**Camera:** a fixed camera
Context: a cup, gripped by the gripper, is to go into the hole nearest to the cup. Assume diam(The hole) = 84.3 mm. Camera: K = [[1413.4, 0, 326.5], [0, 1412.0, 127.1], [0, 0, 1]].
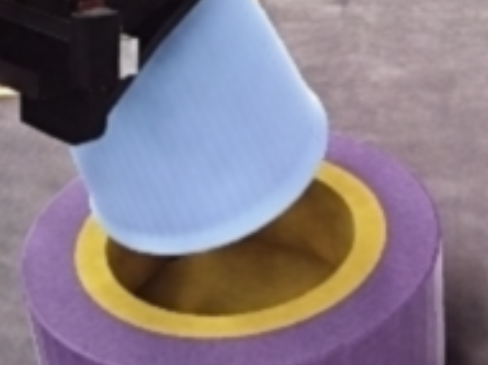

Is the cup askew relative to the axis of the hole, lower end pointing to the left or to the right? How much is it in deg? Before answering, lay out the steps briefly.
Lower end at (208, 159)
30 mm back along its center line: (176, 94)
If it were straight, that would be at (198, 81)
The difference has a component of 23.4 px to the left
At about 3.14 px/mm, that's 23.4 / 3.14 = 7.5 mm
Its rear end leans asin(7.5 / 30) = 14° that way, so its lower end points to the right
=> Right, 14°

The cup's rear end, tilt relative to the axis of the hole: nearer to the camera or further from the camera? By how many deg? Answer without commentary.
Nearer, 9°

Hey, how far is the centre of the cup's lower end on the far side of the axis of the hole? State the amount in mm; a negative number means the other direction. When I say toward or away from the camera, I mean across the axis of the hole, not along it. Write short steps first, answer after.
Lower end at (208, 159), hole at (230, 234)
Gap along the axis ≈ 25.1 mm
Pushed straight in, it lands at (216, 219)
Its miss has a component of 16.6 px further from the camera
Scale that way ≈ 1.74 px/mm
Offset = 16.6 / 1.74 = 9.5 mm
=> 9.5

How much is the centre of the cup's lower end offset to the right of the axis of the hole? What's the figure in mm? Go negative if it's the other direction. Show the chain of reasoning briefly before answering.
Lower end at (208, 159), hole at (230, 234)
Gap along the axis ≈ 25.1 mm
Pushed straight in, it lands at (216, 219)
Its miss has a component of 12.7 px to the left
Scale that way ≈ 2.96 px/mm
Offset = 12.7 / 2.96 = 4.3 mm
=> -4.3
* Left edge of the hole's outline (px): (105, 251)
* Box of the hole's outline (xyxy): [106, 164, 355, 315]
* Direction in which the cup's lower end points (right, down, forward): [0.28, 0.70, 0.66]
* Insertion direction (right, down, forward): [0.06, 0.84, 0.54]
